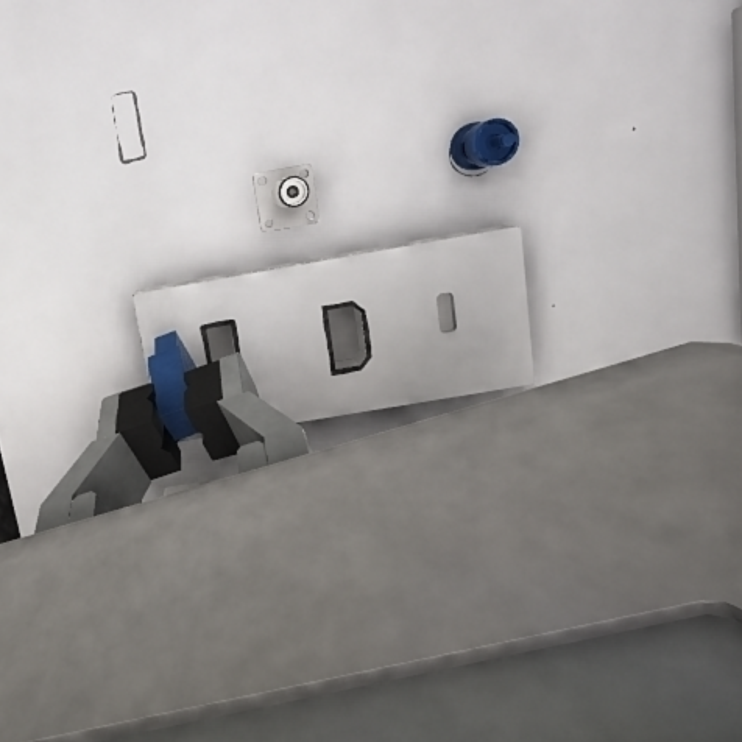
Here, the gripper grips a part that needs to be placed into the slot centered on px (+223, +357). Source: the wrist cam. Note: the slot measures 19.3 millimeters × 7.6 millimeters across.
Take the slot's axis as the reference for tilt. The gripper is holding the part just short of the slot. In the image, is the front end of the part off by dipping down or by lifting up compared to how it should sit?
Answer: up

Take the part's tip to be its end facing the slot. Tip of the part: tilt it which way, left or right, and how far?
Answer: 3° to the right

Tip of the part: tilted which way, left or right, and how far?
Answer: 3° to the left

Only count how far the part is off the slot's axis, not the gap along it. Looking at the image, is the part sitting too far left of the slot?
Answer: Yes

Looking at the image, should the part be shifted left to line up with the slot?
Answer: No

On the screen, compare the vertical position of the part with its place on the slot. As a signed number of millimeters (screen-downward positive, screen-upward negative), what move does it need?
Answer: +3 mm

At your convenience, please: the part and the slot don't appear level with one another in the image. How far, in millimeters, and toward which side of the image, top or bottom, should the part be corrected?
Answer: Toward the bottom, 3 mm

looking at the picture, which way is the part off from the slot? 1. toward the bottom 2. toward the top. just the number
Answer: 2

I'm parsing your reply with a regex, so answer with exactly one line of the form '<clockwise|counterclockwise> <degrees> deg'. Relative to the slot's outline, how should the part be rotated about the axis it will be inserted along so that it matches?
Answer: clockwise 15 deg
